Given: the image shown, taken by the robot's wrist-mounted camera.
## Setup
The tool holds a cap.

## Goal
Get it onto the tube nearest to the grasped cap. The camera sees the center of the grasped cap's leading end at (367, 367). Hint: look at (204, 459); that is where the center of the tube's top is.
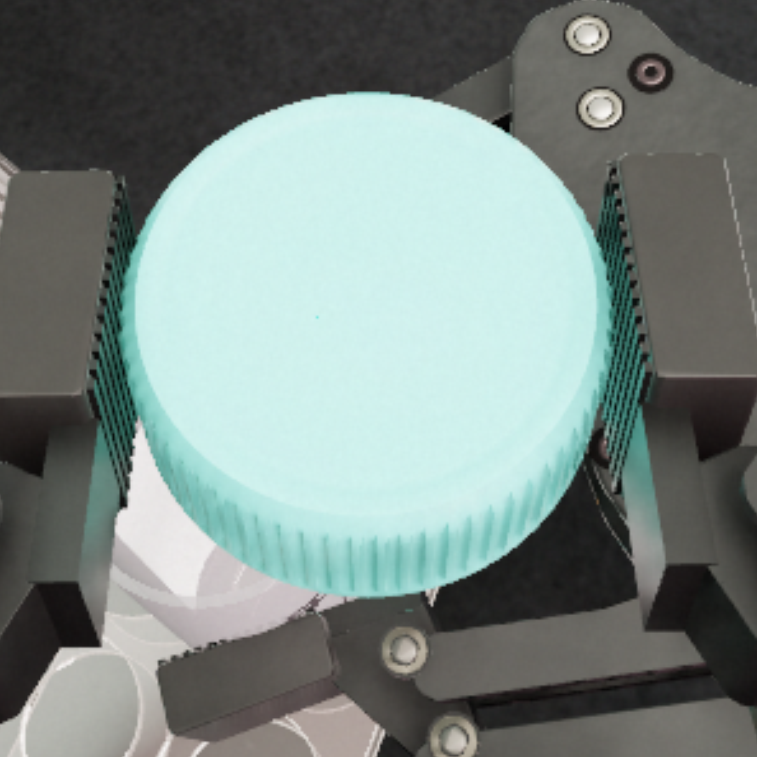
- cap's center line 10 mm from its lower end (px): (366, 312)
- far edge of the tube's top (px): (170, 328)
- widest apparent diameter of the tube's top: 295 px
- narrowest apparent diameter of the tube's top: 276 px
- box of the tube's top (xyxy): [60, 324, 348, 607]
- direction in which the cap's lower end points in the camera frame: [0.01, 0.49, 0.87]

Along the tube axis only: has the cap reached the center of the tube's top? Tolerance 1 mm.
no
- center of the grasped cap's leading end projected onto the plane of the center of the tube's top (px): (375, 478)
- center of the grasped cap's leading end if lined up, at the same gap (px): (148, 345)

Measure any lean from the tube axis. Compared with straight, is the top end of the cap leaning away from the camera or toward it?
Away

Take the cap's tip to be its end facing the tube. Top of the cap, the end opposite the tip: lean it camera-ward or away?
Camera-ward

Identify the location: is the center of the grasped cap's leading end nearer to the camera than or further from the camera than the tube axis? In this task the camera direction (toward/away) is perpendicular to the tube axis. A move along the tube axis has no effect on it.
nearer

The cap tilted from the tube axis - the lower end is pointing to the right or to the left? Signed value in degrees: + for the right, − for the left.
-2
